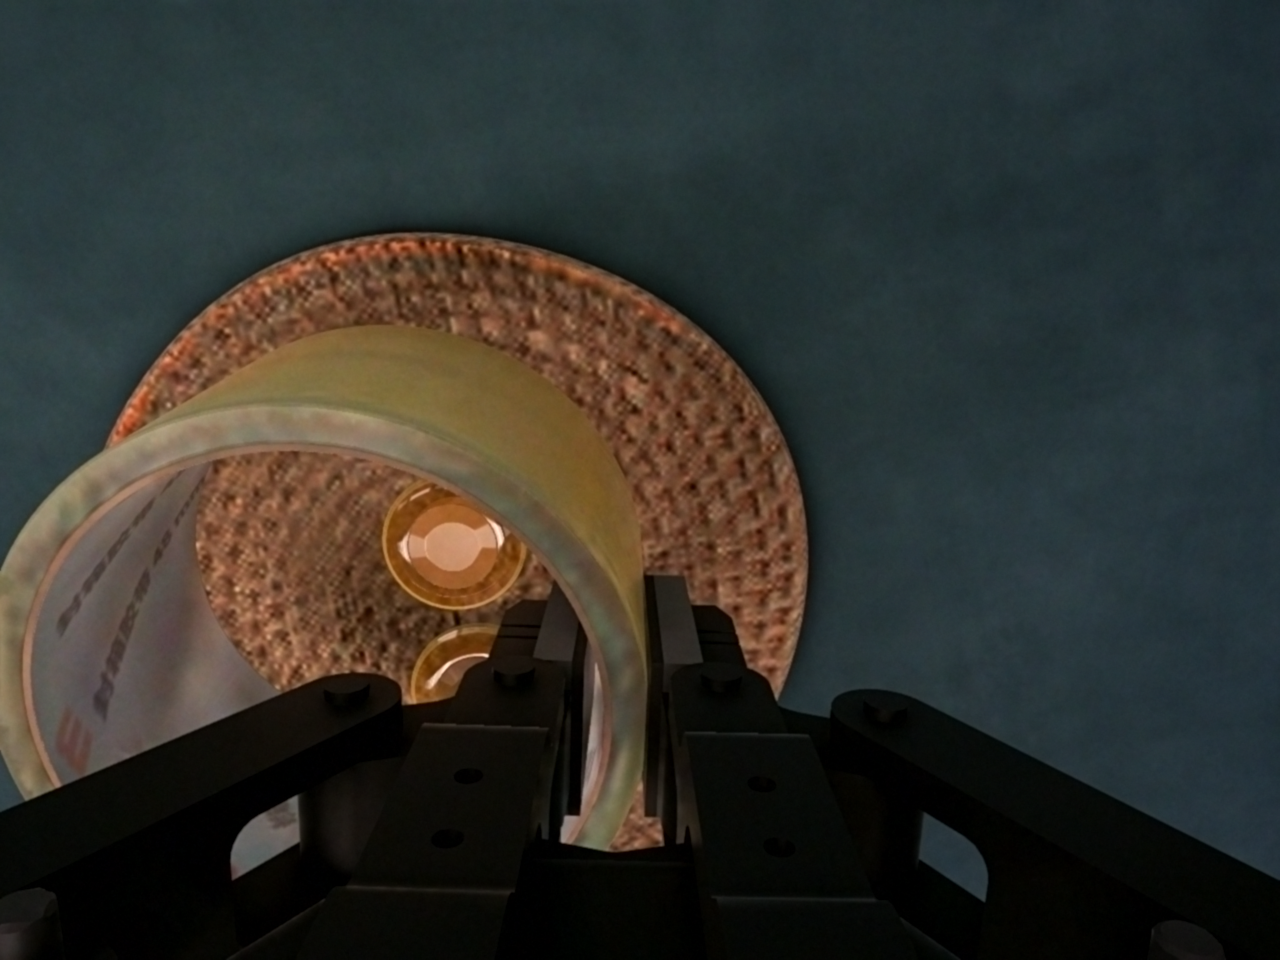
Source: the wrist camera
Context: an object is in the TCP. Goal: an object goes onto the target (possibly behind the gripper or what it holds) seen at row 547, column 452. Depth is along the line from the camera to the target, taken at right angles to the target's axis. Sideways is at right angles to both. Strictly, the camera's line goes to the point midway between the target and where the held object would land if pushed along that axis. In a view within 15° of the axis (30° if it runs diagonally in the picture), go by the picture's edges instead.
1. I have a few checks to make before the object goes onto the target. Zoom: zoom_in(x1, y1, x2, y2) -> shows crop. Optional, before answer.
zoom_in(70, 40, 780, 750)
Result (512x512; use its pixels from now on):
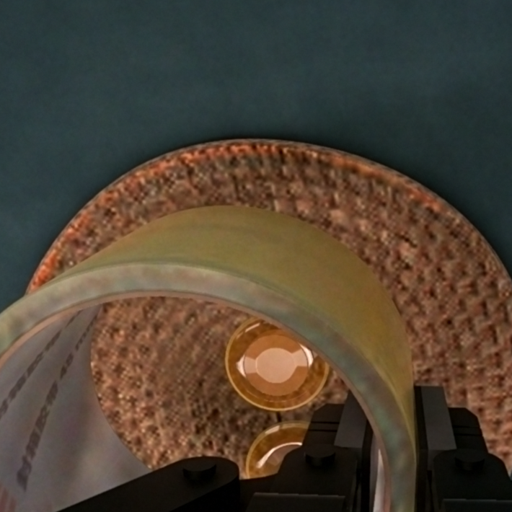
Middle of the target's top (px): (275, 365)
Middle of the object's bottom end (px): (241, 375)
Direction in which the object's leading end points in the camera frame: [-0.02, -0.33, 0.94]
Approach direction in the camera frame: [-0.04, -0.25, 0.97]
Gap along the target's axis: 19.0 mm
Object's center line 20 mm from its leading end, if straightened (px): (224, 404)
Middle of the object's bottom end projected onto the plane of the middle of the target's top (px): (254, 353)
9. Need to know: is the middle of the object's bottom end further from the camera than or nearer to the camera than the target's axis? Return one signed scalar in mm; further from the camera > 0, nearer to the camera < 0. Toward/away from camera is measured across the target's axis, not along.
-0.4
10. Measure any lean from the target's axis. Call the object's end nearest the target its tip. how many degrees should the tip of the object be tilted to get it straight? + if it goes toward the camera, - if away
-5°
